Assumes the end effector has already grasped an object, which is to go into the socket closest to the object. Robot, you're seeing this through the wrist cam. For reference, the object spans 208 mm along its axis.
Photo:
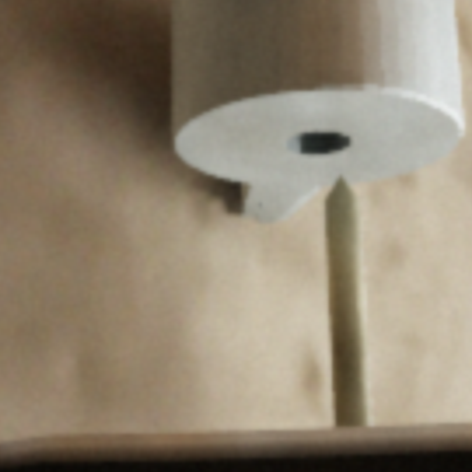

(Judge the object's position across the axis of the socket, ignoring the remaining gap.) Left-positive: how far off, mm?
-2 mm
